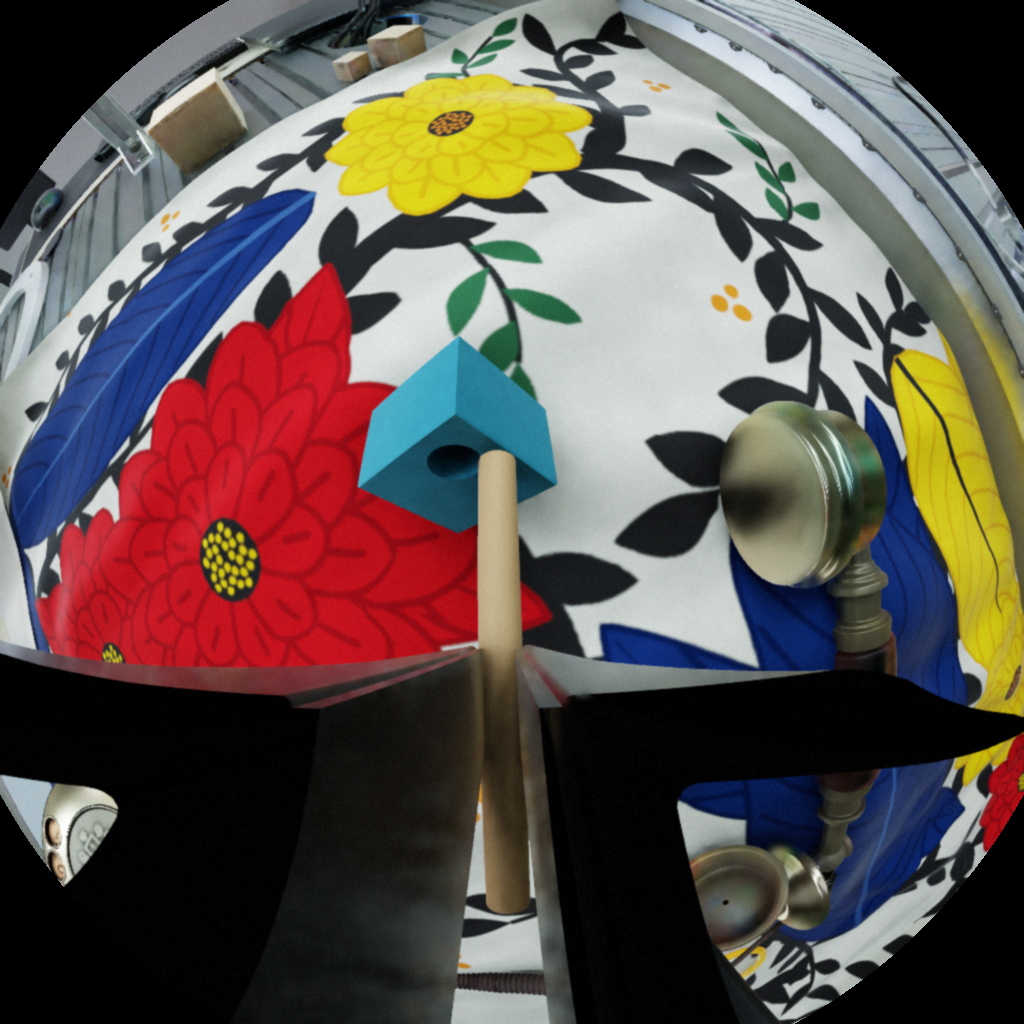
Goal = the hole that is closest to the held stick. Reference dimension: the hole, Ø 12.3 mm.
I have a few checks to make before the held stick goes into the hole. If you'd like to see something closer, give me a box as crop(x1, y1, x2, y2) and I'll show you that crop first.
crop(380, 430, 610, 660)
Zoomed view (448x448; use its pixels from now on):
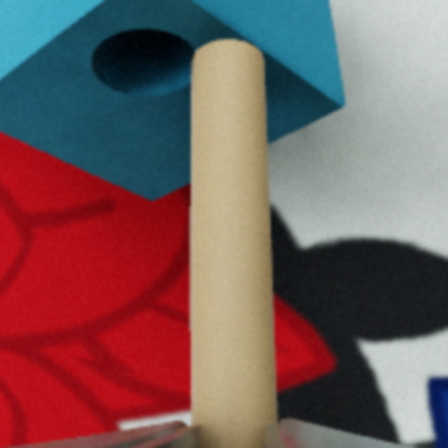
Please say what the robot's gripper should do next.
Swing the held stick's back end 6 degrees toward the viewer, pivoting on its leading end. Shift the held stick 9 mm to the left and 3 mm away from the viewer. Then guide it straight in.
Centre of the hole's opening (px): [145, 64]
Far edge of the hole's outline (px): [148, 96]
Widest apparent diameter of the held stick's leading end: 72 px
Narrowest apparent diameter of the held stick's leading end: 38 px
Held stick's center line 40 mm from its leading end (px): [234, 438]
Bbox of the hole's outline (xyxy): [90, 28, 200, 96]
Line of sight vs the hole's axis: 52 degrees
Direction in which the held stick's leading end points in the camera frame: [-0.03, -0.91, 0.42]
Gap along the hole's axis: 2 mm
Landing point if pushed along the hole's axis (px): [227, 43]
